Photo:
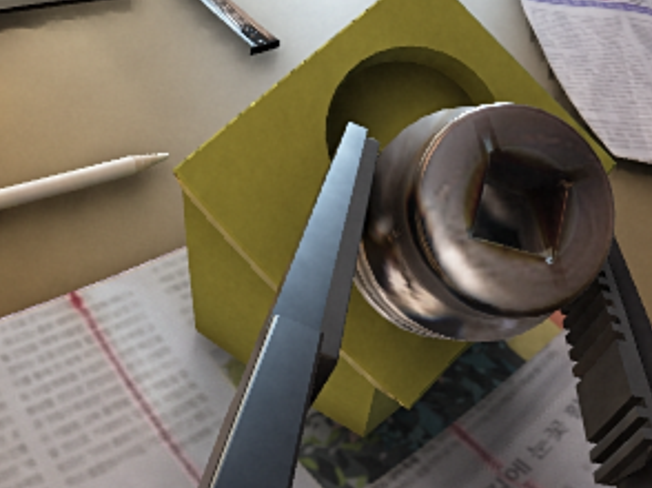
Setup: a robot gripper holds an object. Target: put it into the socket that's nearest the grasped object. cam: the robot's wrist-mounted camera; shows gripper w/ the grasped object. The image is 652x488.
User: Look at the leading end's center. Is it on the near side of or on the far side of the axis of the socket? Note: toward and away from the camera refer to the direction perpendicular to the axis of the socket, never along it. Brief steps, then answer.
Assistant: Leading end at (445, 235), socket at (419, 134)
Gap along the axis ≈ 18.8 mm
Pushed straight in, it lands at (419, 240)
Its miss has a component of 48.7 px to the near side
Scale that way ≈ 4.05 px/mm
Offset = 48.7 / 4.05 = 12.0 mm
Answer: near side
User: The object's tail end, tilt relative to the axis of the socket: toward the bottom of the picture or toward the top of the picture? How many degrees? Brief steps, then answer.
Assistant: Leading end at (445, 235)
30 mm back along its center line: (502, 214)
If it were straight, that would be at (501, 221)
The difference has a component of 5.9 px toward the top of the picture
At about 5.98 px/mm, that's 5.9 / 5.98 = 1.0 mm
Its tail end leans asin(1.0 / 30) = 2° that way, so its leading end points toward the bottom of the picture
Answer: up, 2°
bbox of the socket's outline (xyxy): [325, 45, 505, 227]
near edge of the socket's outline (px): (335, 173)
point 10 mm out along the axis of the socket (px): (431, 125)
